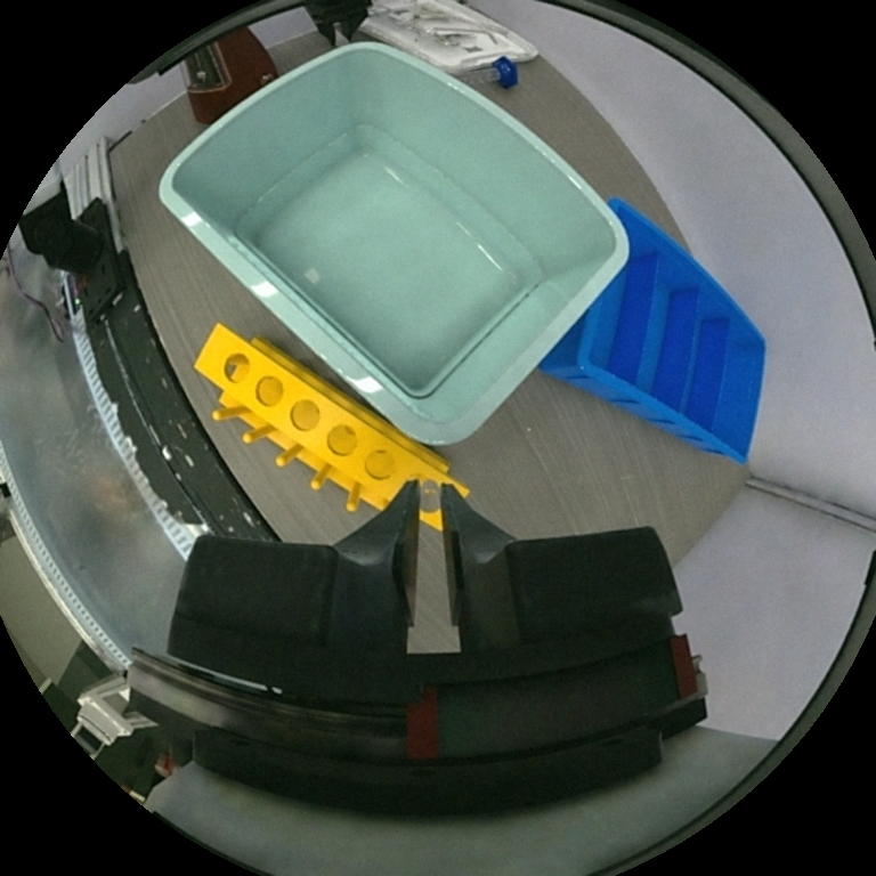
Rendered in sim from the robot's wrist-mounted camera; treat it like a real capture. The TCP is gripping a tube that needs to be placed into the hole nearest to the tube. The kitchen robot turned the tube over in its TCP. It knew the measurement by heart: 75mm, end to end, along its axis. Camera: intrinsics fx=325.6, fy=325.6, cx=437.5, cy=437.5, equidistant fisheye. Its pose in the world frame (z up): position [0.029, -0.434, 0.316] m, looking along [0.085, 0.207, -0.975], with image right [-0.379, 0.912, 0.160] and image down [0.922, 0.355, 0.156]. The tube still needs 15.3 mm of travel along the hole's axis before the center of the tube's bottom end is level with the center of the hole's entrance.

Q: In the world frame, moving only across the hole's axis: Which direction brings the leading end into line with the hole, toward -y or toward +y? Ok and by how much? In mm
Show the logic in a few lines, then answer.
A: Move to the right ≈ -8.4 mm, along [-0.67, 0.74, 0.00]
Move further from the camera ≈ 2.6 mm, along [0.74, 0.67, 0.00]
y: -8.4 × 0.74 + 2.6 × 0.67 = -4.5 mm
=> -y, 4.5 mm
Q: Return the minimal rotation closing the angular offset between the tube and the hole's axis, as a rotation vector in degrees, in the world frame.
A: [-12, 9, 0]
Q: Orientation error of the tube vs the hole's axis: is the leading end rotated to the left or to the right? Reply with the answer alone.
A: Right
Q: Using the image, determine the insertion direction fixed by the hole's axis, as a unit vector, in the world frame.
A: [0.00, 0.00, -1.00]
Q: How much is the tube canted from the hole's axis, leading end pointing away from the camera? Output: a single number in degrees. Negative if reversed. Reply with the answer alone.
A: 15
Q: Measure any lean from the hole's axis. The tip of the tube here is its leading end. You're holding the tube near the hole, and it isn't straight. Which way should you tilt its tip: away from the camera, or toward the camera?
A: toward
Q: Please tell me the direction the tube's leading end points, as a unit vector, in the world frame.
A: [0.16, 0.21, -0.96]
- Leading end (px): [430, 487]
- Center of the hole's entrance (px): [417, 488]
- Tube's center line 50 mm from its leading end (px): [429, 494]
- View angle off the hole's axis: 19°
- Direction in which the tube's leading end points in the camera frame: [-0.02, 0.07, 1.00]
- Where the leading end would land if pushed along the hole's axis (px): [427, 481]
